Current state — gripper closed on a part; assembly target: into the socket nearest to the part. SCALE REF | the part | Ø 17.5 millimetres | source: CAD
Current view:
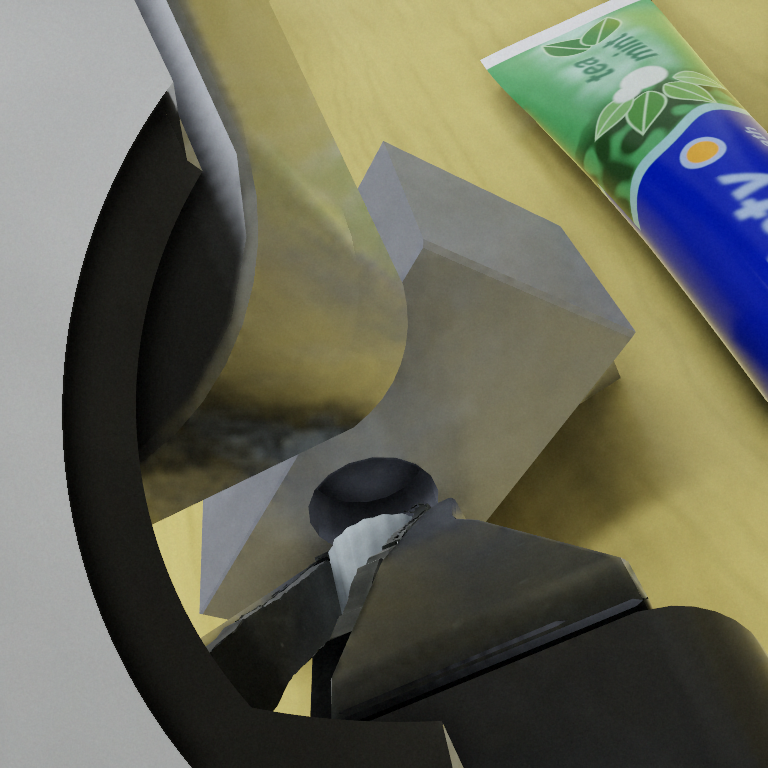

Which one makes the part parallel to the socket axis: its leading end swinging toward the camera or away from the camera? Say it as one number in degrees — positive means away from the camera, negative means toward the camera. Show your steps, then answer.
If it were straight, the part would be seen about 49° from end-on
It's seen about 54° from end-on
Its tail end leans 54 - 49 = 5° away from the camera, so its leading end points toward the camera
Answer: 5
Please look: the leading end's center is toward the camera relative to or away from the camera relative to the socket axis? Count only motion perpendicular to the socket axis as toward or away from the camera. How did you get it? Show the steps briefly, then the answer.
Leading end at [383, 547], socket at [374, 506]
Gap along the axis ≈ 4.5 mm
Pushed straight in, it lands at [379, 526]
Its miss has a component of 20.2 px away from the camera
Scale that way ≈ 4.38 px/mm
Offset = 20.2 / 4.38 = 4.6 mm
Answer: Away
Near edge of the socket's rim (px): [364, 458]
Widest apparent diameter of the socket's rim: 130 px
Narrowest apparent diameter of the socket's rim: 92 px
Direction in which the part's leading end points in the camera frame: [-0.17, -0.66, 0.73]
